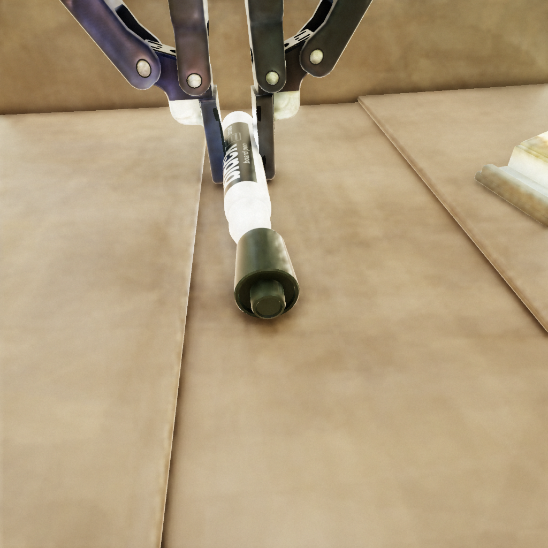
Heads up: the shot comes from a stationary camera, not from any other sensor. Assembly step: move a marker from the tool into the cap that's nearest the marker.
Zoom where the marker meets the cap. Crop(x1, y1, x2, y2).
crop(180, 160, 310, 290)
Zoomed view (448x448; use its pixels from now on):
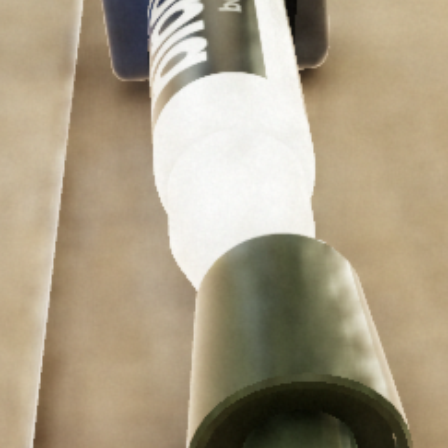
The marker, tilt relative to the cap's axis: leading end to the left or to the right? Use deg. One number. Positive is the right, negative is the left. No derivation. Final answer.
0
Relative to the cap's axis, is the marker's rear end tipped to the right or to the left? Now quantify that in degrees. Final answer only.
0°
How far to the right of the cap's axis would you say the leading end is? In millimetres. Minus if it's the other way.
-2.7
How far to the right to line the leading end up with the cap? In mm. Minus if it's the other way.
2.7
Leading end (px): (249, 292)
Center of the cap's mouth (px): (279, 302)
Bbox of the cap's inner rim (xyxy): [199, 234, 358, 365]
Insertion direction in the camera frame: [0.10, 0.62, -0.77]
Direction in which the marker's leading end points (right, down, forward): [0.11, 0.62, -0.78]
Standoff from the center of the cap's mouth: 2.4 mm
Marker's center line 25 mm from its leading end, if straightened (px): (235, 159)
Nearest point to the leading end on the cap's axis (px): (277, 287)
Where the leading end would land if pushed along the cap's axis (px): (250, 306)
